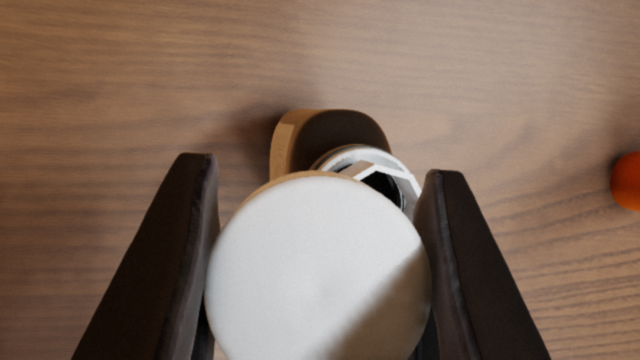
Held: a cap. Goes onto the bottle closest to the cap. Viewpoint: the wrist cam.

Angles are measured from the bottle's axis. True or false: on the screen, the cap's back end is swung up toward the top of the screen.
True
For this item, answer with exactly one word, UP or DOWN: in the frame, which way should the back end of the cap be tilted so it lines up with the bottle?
DOWN
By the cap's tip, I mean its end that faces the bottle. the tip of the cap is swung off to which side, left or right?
right
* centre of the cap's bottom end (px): (315, 267)
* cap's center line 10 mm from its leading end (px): (317, 281)
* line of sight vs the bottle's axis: 20°
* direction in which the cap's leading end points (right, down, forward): [-0.04, -0.03, 1.00]
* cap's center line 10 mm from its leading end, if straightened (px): (329, 287)
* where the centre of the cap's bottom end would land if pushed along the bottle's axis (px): (281, 219)
